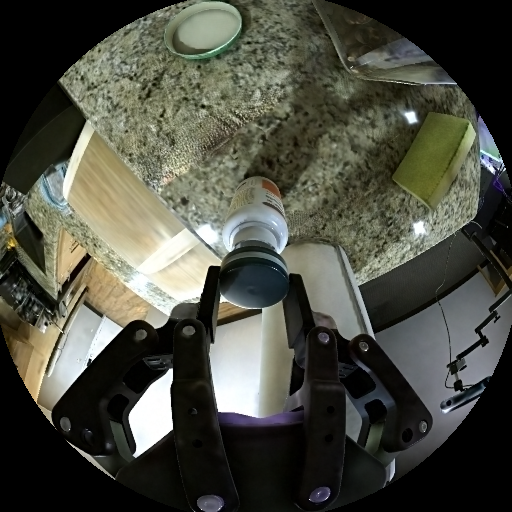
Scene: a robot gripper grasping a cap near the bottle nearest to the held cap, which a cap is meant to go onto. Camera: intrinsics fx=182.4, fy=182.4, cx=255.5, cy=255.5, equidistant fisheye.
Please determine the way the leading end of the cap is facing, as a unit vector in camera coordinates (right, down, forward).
[0.03, -0.65, 0.76]
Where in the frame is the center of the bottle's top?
[253, 257]
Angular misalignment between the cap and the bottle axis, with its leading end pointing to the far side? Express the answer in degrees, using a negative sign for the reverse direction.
+1
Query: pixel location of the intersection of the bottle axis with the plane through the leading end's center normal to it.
[252, 274]
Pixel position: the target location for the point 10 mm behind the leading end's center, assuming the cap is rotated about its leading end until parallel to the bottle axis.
[253, 285]
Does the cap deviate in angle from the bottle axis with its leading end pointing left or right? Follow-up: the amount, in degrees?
0°
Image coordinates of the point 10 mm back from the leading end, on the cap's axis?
[253, 285]
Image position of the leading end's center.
[253, 272]
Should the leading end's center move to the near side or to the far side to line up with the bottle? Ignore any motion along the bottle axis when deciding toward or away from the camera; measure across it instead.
Far side
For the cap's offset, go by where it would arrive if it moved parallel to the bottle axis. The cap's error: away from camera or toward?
Toward the camera.
